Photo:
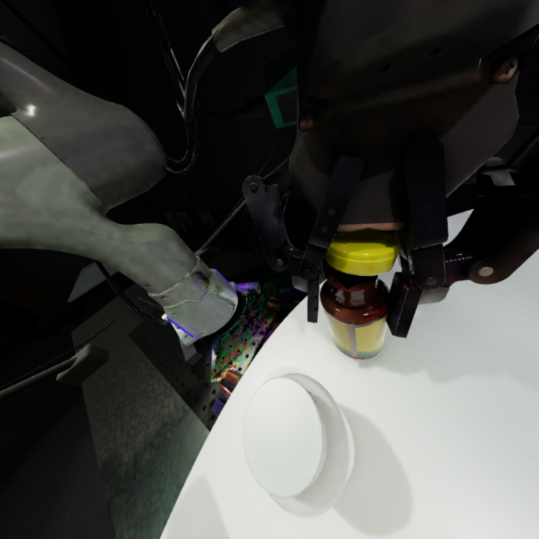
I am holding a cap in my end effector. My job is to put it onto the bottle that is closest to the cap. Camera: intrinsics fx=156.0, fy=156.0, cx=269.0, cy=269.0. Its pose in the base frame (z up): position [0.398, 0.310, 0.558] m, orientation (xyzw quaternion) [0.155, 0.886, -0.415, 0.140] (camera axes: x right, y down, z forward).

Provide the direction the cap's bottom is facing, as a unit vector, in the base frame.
[0.27, 0.13, -0.95]

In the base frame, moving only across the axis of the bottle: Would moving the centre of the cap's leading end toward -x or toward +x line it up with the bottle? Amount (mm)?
+x, 7 mm

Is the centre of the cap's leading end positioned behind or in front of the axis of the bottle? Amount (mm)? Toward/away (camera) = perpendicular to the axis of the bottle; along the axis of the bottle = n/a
Behind, 5 mm

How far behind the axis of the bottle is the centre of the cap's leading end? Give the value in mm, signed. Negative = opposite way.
5

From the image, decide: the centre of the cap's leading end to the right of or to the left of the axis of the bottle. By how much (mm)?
Right, 5 mm

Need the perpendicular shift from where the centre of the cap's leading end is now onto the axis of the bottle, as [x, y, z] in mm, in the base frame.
[6.6, 2.1, 0.0]

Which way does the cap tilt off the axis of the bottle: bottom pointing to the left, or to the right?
Left

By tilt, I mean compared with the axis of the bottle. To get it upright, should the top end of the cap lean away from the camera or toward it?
toward

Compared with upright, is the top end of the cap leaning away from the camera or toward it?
away

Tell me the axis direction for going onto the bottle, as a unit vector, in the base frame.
[0.00, 0.00, -1.00]

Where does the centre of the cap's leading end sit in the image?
(357, 259)

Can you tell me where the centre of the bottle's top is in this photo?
(350, 272)

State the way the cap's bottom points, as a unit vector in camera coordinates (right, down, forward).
[0.14, 0.84, 0.52]

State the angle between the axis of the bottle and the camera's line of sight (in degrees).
43°

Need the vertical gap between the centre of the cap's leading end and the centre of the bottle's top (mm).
8 mm

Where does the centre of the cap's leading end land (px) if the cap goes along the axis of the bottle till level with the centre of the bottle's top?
(357, 267)

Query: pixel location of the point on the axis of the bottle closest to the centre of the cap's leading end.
(349, 264)

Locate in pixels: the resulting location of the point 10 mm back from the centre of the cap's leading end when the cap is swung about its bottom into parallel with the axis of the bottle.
(356, 247)
